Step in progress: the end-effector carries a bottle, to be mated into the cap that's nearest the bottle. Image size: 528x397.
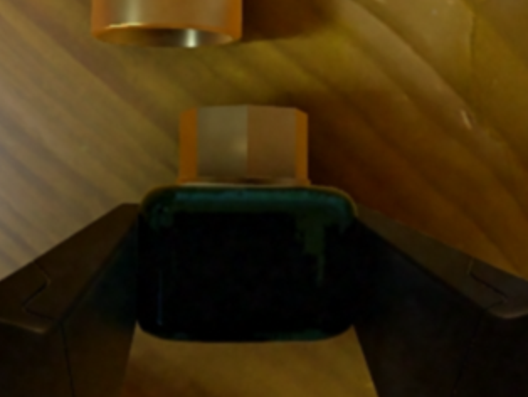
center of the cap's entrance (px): (166, 38)
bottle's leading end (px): (243, 111)
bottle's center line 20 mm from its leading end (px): (242, 212)
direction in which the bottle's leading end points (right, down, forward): [0.02, -1.00, 0.08]
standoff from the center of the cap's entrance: 14.7 mm
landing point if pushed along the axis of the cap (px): (244, 38)
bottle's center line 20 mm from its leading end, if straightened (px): (242, 210)
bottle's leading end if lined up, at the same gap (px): (165, 110)
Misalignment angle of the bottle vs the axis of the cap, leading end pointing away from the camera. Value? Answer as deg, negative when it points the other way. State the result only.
8
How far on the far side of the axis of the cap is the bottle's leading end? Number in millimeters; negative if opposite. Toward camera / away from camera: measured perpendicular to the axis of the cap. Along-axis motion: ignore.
-1.1
